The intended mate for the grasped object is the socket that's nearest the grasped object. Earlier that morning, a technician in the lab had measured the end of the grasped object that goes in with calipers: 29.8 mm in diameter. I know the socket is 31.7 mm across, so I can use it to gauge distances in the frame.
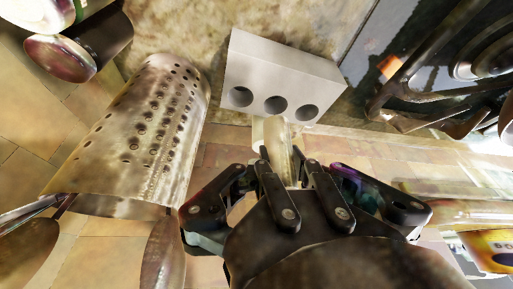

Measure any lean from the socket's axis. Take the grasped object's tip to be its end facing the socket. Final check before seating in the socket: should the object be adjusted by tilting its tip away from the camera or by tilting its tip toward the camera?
It should be adjusted by tilting its tip 4° away from the camera.
